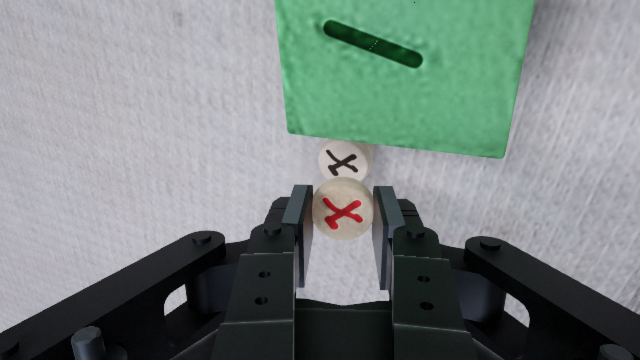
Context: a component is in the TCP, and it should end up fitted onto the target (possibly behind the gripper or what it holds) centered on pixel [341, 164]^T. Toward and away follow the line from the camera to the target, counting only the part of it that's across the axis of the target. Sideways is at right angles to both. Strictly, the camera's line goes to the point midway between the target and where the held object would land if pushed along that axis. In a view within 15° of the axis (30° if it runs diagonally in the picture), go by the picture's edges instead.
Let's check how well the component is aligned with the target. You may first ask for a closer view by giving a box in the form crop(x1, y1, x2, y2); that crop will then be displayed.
crop(280, 100, 420, 240)
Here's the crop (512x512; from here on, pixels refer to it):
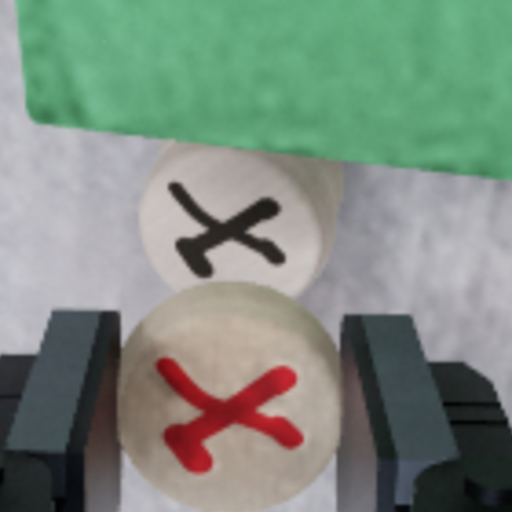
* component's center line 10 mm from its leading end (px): (229, 418)
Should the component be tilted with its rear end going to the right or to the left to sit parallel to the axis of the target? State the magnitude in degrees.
left, 10.1°
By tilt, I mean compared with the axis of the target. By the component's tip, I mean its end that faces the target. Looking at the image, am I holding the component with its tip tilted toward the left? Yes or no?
Yes
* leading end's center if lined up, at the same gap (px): (161, 347)
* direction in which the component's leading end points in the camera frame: [0.06, -0.37, 0.93]
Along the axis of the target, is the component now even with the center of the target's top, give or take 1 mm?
no
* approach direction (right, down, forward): [0.31, -0.48, 0.82]
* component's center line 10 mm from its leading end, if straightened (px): (204, 428)
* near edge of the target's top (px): (266, 161)
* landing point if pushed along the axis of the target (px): (287, 263)
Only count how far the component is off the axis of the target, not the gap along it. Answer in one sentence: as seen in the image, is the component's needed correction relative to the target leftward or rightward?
Its needed correction is leftward.
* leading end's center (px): (229, 377)
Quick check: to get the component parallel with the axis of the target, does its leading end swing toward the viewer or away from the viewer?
toward
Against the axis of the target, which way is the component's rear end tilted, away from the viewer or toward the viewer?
toward
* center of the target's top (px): (226, 236)
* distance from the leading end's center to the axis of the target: 8.1 mm
